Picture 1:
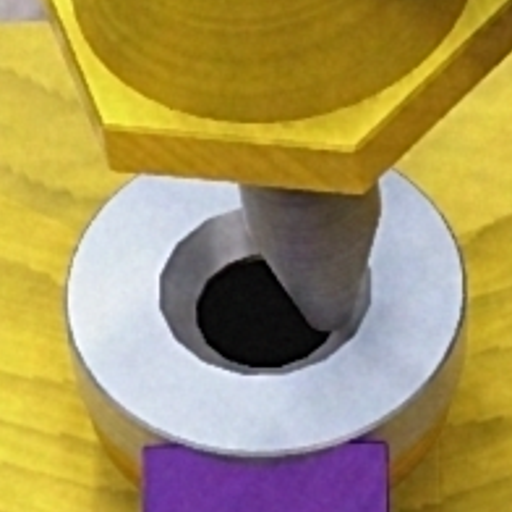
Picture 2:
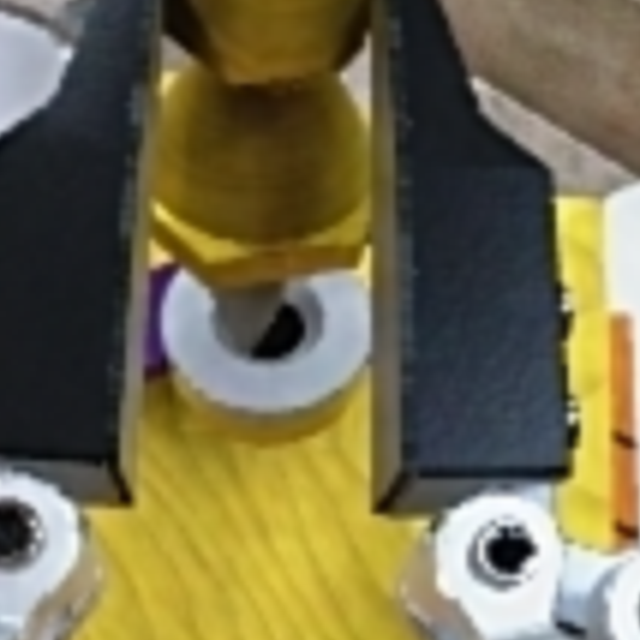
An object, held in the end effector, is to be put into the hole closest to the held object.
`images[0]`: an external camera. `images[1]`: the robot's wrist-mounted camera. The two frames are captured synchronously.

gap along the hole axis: 0.7 mm
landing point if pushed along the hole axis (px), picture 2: (244, 344)
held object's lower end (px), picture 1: (329, 312)
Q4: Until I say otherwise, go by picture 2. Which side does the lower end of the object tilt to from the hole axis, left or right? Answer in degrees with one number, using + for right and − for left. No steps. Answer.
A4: -1
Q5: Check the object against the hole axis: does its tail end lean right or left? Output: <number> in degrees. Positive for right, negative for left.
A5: 1
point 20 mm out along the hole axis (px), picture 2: (272, 234)
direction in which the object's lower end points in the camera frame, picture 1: [0.08, 0.62, 0.78]
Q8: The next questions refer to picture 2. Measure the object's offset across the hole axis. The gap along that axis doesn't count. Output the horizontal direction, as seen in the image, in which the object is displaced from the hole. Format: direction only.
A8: left
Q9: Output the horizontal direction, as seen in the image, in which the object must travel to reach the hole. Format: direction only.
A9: right
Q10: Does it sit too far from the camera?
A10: No.
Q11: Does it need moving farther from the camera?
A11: Yes.
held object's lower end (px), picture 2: (244, 342)
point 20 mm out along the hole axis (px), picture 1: (253, 117)
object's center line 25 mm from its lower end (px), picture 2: (252, 225)
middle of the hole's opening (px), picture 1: (265, 289)
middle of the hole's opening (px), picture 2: (268, 317)
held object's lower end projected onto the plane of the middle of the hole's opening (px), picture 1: (329, 317)
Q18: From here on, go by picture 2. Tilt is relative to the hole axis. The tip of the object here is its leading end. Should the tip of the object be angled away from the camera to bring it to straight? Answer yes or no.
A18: yes
